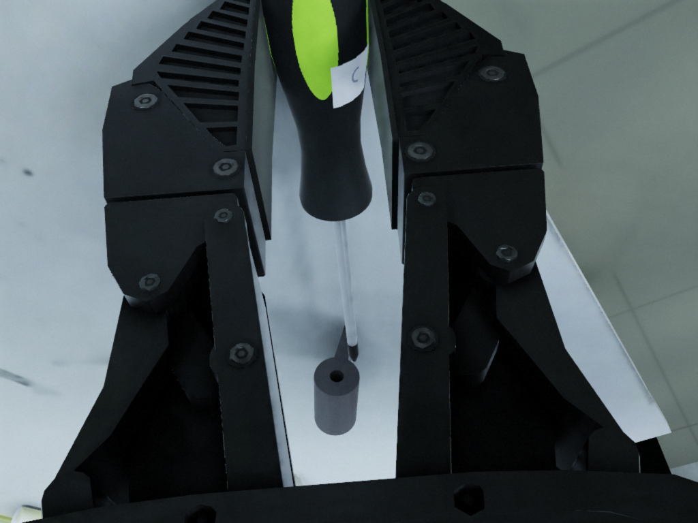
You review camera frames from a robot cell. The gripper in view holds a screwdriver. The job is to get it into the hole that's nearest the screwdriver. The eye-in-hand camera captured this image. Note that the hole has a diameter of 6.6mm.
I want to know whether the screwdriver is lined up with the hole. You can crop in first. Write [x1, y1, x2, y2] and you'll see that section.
[300, 320, 410, 430]
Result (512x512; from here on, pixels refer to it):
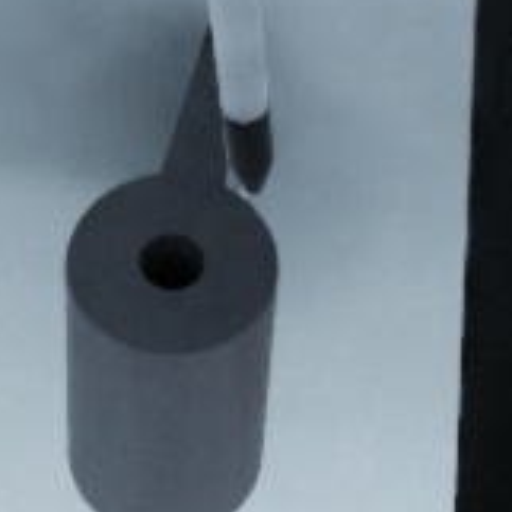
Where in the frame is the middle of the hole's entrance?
(172, 261)
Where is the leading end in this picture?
(254, 188)
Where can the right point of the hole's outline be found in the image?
(205, 263)
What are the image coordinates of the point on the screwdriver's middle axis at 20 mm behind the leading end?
(241, 71)
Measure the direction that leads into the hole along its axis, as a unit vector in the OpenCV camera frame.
[-0.03, 0.67, 0.74]
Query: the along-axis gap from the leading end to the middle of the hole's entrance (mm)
16.5 mm
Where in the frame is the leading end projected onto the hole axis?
(175, 170)
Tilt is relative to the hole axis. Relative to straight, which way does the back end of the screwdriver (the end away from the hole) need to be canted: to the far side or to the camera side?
Far side
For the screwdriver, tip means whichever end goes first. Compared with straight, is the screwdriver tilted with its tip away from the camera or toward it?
It's tilted with its tip away from the camera.
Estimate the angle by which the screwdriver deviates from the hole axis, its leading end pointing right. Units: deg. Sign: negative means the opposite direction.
6
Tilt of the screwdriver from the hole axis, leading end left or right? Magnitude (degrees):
Right, 6°
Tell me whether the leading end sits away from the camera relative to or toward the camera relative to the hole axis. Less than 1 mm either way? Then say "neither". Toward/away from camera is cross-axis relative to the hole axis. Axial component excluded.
Toward
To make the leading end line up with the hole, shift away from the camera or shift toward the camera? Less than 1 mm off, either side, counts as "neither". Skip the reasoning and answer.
Away
